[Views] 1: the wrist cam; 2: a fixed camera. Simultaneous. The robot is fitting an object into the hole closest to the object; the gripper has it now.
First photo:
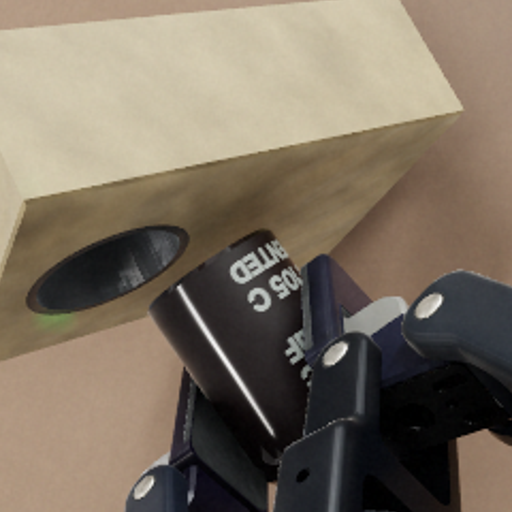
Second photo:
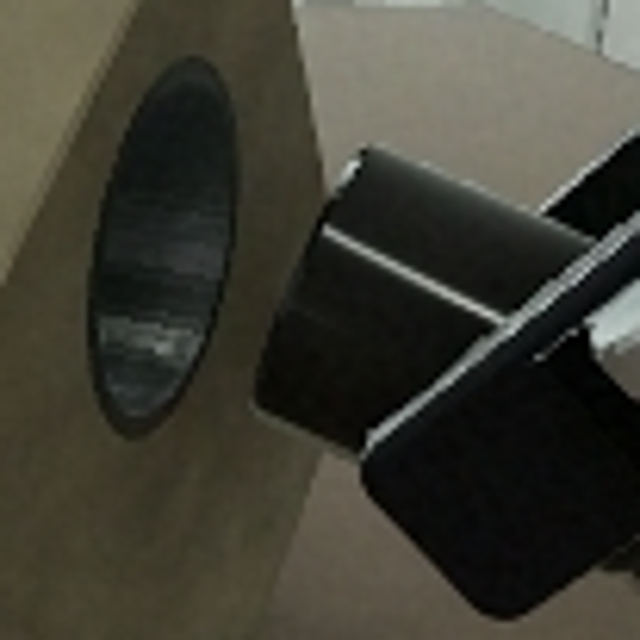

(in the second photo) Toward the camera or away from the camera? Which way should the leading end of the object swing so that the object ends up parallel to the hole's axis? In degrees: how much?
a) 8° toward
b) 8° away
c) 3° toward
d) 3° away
b
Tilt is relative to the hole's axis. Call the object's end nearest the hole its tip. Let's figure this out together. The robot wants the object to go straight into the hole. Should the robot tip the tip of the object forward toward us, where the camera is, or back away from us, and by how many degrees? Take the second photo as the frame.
Back away from us, 8 degrees.
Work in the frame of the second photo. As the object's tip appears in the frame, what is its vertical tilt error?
Tip tilted up
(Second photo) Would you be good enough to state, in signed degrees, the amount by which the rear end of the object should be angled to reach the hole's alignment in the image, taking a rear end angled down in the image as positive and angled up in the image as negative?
-12°
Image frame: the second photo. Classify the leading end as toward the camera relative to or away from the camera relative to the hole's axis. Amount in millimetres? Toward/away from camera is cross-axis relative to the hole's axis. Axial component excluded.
Away, 18.0 mm
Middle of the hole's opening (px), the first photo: [110, 271]
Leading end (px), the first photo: [207, 268]
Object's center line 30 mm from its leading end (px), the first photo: [291, 389]
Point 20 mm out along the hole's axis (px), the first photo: [151, 357]
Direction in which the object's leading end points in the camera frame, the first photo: [-0.57, -0.82, -0.03]
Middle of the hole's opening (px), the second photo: [171, 249]
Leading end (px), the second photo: [311, 278]
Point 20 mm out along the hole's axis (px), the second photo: [384, 291]
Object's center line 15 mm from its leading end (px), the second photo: [448, 340]
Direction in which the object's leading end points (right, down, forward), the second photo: [-0.89, -0.42, 0.19]
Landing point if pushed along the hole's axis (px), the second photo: [231, 263]
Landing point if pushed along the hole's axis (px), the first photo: [189, 232]
